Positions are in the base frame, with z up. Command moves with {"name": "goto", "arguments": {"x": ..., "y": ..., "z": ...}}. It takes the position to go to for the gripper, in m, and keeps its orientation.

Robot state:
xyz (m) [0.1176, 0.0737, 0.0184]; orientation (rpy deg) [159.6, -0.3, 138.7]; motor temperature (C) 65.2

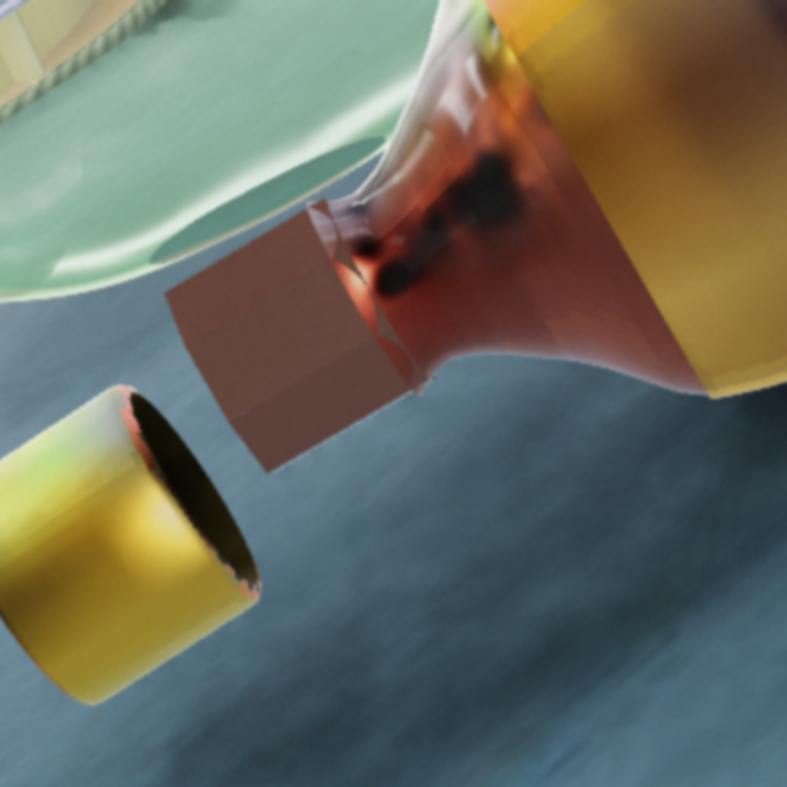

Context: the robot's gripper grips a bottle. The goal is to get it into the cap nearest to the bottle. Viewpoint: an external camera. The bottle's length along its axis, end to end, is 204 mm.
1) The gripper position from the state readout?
[0.1176, 0.0737, 0.0184]
